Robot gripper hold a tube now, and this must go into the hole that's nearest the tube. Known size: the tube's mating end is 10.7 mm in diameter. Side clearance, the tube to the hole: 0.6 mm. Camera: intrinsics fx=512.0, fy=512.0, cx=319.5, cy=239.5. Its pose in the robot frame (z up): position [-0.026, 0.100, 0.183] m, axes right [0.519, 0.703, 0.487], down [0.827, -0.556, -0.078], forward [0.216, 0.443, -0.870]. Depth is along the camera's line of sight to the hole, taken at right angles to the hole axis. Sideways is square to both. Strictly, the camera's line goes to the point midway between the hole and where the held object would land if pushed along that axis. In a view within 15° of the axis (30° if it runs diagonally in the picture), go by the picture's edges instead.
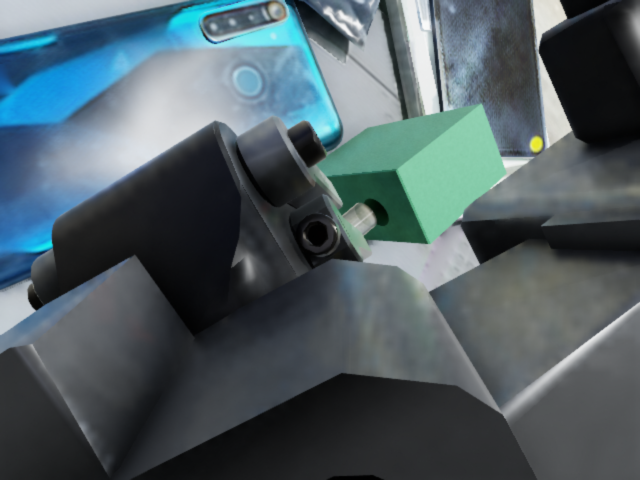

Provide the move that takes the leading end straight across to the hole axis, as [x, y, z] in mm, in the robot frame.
[1.1, 0.0, 2.5]
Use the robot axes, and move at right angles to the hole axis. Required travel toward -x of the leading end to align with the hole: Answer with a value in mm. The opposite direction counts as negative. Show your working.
Move toward the bottom of the picture ≈ 1.7 mm, along [0.96, 0.00, 0.27]
Move further from the camera ≈ -2.1 mm, along [0.27, 0.00, -0.96]
x: 1.7 × 0.96 + -2.1 × 0.27 = 1.1 mm
So: -1.1
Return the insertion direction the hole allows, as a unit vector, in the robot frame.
[0.00, 1.00, 0.00]
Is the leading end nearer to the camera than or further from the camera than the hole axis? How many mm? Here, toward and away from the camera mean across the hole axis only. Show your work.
Leading end at (365, 214), hole at (376, 212)
Gap along the axis ≈ 2.9 mm
Pushed straight in, it lands at (370, 210)
Its miss has a component of 3.1 px further from the camera
Scale that way ≈ 1.47 px/mm
Offset = 3.1 / 1.47 = 2.1 mm
So: further, 2.1 mm
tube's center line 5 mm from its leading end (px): (356, 222)
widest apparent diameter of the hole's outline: 33 px
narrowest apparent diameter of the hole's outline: 18 px
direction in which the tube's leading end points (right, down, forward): [0.69, -0.57, 0.45]
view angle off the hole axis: 57°
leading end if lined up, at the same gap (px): (371, 216)
